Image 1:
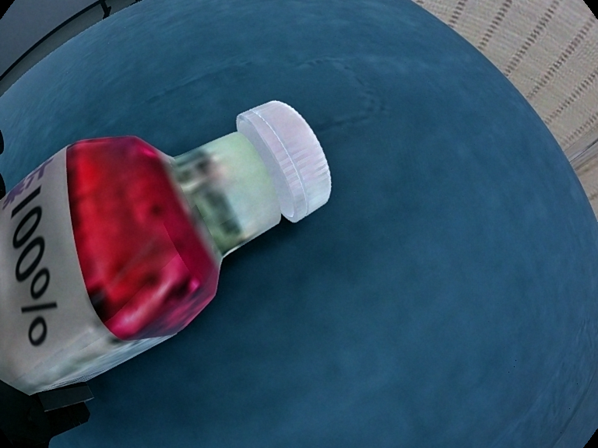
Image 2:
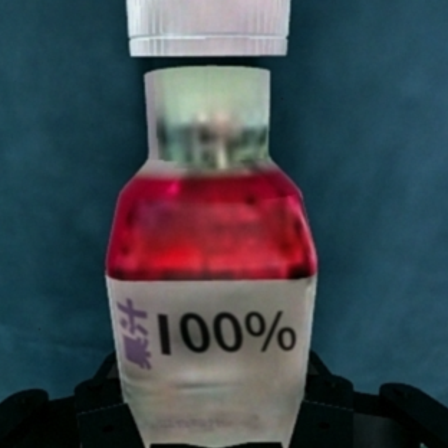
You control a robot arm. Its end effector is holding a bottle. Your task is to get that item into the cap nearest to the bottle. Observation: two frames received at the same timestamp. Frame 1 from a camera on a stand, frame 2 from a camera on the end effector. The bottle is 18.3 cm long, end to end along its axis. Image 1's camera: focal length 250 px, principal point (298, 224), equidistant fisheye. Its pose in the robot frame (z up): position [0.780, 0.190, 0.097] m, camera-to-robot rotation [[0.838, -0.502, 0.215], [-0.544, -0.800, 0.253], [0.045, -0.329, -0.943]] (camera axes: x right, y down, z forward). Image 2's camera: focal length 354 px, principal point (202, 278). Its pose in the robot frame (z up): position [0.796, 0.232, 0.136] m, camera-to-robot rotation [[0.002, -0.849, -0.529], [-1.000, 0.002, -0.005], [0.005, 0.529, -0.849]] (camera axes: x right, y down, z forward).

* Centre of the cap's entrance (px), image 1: (264, 169)
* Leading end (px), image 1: (253, 178)
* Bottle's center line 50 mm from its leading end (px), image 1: (119, 253)
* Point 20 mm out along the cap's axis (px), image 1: (209, 200)
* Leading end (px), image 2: (206, 73)
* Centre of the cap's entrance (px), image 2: (208, 54)
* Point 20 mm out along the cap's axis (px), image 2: (207, 137)
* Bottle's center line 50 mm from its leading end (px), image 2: (209, 249)
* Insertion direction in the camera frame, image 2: [0.00, -0.85, -0.53]
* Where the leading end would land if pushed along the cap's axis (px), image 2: (207, 54)
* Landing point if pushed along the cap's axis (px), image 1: (265, 172)
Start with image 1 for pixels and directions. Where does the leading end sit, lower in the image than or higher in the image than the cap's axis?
Lower
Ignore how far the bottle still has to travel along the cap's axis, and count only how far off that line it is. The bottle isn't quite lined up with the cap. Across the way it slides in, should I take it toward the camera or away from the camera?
toward
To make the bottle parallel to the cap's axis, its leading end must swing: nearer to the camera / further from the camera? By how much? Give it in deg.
Nearer, 7 degrees
